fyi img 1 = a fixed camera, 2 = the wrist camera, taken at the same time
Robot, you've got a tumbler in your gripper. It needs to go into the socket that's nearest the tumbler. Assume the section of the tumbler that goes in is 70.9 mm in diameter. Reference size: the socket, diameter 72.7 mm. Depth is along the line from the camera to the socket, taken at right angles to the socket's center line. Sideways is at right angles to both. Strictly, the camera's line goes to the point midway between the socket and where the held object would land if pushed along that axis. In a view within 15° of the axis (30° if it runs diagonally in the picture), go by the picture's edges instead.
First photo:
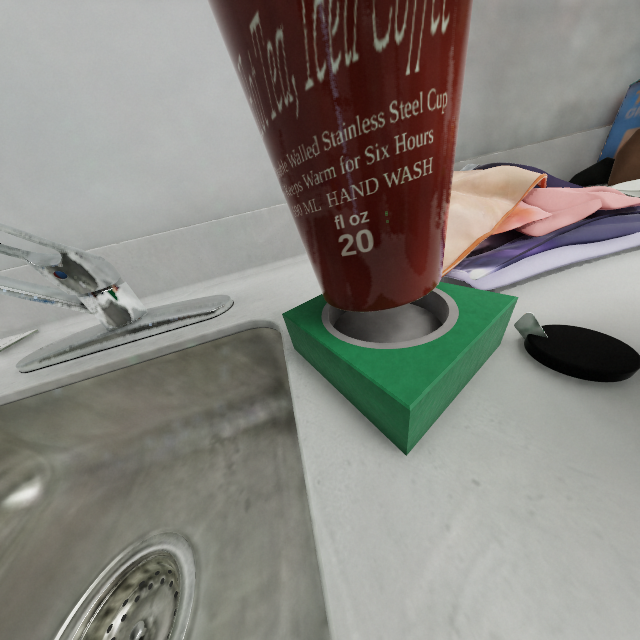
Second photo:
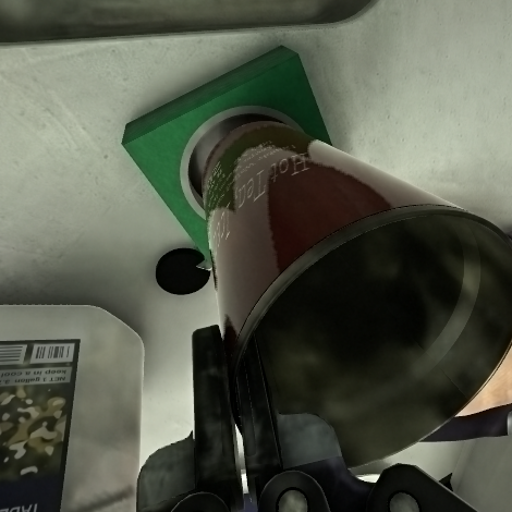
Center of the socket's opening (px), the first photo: [382, 306]
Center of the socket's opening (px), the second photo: [250, 173]
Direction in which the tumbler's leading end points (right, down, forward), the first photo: [0.28, 0.81, 0.51]
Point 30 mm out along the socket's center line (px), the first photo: [381, 260]
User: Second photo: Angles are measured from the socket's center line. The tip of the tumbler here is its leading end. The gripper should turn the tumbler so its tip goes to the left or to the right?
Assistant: So the tip goes to the right.
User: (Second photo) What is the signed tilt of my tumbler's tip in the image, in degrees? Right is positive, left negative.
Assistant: -3.7°
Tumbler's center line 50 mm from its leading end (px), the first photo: [363, 192]
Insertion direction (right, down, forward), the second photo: [-0.29, -0.50, 0.81]
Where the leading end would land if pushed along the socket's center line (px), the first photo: [377, 303]
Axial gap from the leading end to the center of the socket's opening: 15.0 mm
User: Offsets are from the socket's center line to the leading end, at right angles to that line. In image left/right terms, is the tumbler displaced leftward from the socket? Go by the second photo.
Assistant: No
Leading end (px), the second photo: [262, 181]
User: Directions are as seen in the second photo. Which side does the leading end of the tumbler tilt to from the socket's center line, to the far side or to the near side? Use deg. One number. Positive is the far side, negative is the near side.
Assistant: 3.8
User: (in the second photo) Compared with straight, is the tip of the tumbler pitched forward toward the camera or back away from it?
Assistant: The tip is pitched back away from the camera.
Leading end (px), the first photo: [376, 283]
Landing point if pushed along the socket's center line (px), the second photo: [257, 170]
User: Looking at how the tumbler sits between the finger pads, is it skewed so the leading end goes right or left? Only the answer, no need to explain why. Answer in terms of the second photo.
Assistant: Left
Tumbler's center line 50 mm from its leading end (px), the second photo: [289, 217]
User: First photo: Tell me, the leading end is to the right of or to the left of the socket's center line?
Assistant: Left
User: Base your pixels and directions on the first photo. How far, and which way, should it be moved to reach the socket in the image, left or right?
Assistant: 3.1 mm right
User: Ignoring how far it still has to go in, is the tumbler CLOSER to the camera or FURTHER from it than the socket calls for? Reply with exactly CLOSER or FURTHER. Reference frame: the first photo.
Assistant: FURTHER
